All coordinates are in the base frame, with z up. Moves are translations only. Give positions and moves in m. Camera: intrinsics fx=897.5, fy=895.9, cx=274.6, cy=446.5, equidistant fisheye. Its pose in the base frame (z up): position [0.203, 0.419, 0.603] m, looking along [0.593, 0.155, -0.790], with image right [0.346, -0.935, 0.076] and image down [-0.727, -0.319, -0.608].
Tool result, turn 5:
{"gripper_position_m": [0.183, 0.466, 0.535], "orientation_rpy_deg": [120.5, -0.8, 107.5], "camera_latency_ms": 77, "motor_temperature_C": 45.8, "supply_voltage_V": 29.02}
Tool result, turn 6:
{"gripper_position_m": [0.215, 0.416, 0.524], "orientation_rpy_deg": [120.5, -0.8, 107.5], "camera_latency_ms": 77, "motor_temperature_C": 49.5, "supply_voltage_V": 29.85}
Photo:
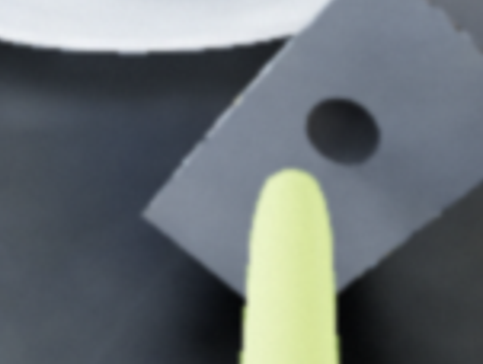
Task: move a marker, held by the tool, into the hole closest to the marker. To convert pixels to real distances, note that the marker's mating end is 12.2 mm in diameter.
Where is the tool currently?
[0.215, 0.416, 0.524]
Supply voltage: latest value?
29.85 V
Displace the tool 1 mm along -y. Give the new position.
[0.215, 0.415, 0.524]
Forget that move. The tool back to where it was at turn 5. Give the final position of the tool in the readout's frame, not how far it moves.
[0.183, 0.466, 0.535]
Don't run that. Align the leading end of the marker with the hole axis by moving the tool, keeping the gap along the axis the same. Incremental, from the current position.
[0.000, -0.001, -0.004]
